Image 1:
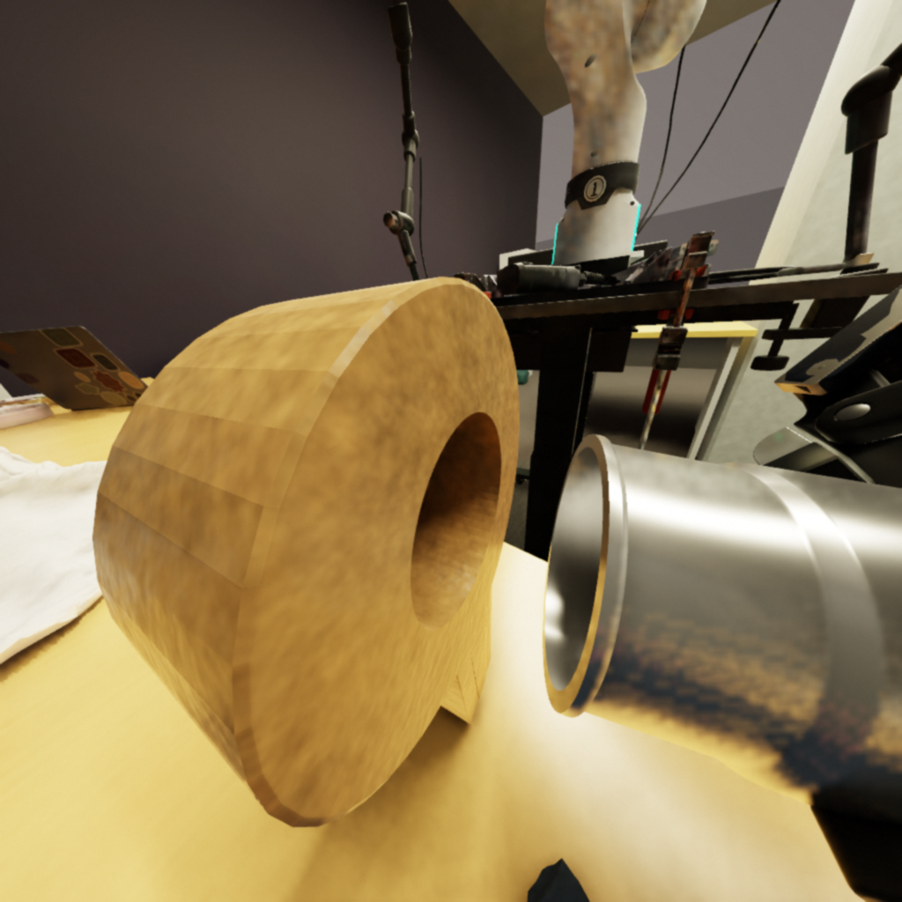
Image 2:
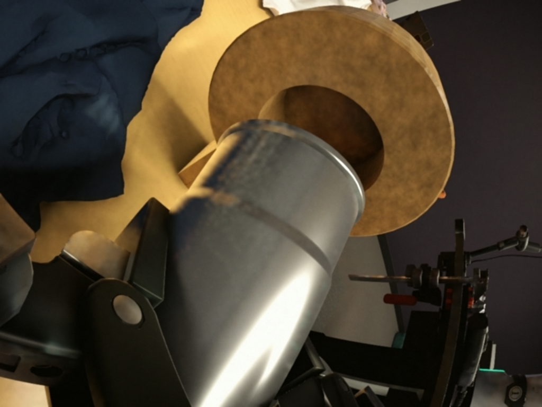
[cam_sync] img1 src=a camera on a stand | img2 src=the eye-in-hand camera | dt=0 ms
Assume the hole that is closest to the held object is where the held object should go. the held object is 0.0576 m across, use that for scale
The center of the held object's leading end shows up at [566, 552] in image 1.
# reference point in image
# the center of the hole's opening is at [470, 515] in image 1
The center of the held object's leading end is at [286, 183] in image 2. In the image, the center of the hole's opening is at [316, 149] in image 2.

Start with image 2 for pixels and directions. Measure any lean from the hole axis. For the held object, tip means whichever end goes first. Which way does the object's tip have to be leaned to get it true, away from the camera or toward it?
Away
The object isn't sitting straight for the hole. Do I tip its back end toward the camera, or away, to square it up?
Toward
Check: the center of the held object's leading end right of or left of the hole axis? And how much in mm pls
left, 3 mm
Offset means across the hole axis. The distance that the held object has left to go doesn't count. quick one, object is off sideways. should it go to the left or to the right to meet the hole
to the right
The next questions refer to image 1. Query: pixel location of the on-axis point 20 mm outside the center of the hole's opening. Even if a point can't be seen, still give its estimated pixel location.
[543, 535]
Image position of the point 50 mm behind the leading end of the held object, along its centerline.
[848, 628]
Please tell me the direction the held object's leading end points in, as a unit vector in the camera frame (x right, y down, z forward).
[-0.95, -0.18, 0.27]
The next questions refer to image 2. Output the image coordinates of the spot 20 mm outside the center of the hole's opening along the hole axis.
[299, 178]
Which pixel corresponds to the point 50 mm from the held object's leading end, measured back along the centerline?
[214, 310]
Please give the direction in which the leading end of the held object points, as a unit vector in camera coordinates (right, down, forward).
[0.45, -0.78, 0.44]
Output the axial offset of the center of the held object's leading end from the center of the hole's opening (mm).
26 mm
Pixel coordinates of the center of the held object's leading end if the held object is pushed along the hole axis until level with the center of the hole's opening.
[311, 146]
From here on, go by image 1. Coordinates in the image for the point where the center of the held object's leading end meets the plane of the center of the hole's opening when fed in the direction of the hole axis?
[467, 524]
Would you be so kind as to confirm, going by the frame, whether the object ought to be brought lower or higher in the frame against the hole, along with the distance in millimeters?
Higher, 3 mm
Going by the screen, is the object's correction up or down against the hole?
The correction is up on the screen.
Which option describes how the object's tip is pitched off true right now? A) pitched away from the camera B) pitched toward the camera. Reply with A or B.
B
